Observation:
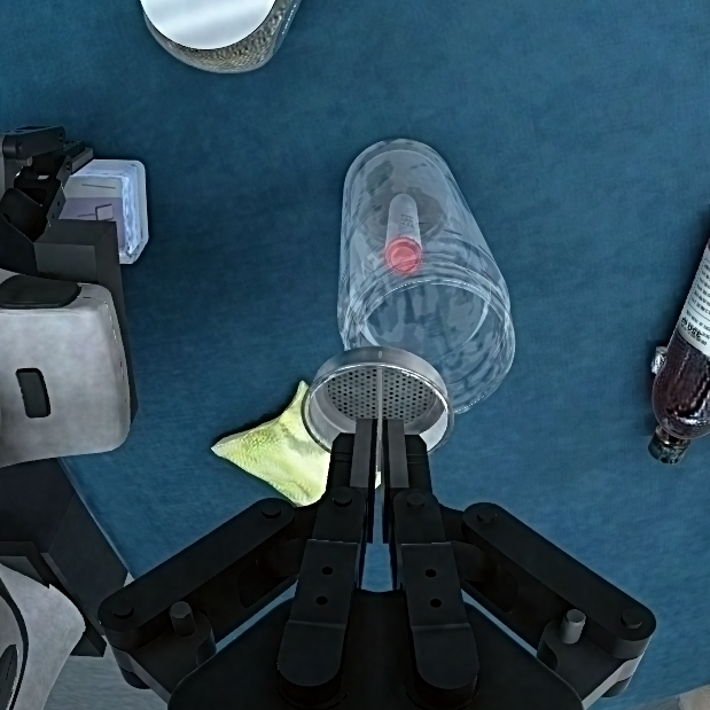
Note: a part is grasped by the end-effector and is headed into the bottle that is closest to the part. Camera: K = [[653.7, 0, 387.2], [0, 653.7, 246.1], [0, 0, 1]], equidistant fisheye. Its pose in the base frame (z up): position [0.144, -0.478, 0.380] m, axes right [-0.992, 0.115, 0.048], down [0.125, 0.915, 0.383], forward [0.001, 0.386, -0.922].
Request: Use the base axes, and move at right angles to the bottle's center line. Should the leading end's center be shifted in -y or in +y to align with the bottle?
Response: -y
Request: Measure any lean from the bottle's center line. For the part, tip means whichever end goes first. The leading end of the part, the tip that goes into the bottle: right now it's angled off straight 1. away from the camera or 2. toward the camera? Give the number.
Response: 2
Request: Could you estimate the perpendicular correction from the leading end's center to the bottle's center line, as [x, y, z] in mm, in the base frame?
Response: [-19.7, -8.8, 0.0]
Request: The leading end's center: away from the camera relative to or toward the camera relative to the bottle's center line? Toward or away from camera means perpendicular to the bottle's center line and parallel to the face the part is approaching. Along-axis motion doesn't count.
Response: Away
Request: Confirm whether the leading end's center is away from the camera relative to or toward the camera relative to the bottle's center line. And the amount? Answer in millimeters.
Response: Away, 9 mm
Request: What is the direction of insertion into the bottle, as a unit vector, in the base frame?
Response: [0.00, 0.00, -1.00]
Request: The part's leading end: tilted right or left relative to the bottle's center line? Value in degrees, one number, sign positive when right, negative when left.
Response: 7
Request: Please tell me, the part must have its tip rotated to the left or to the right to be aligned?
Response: To the left.
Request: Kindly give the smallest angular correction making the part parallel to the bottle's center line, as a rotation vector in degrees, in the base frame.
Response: [9, -7, 0]
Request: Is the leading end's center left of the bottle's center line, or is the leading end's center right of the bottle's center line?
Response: Left
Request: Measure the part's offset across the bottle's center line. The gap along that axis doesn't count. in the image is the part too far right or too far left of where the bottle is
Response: too far left
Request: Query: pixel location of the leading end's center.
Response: (379, 391)
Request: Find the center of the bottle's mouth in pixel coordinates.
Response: (432, 353)
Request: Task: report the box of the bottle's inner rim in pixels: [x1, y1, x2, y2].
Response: [355, 285, 507, 415]
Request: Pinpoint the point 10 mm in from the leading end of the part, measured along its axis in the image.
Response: (377, 412)
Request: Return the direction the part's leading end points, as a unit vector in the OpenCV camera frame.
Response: [0.06, -0.53, 0.85]
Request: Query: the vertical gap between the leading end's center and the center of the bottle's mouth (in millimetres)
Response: 6 mm
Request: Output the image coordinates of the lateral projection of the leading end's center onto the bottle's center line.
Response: (434, 363)
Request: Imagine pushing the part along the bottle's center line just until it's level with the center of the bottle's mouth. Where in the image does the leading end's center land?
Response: (379, 381)
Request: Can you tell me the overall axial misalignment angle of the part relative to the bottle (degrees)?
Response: 11°
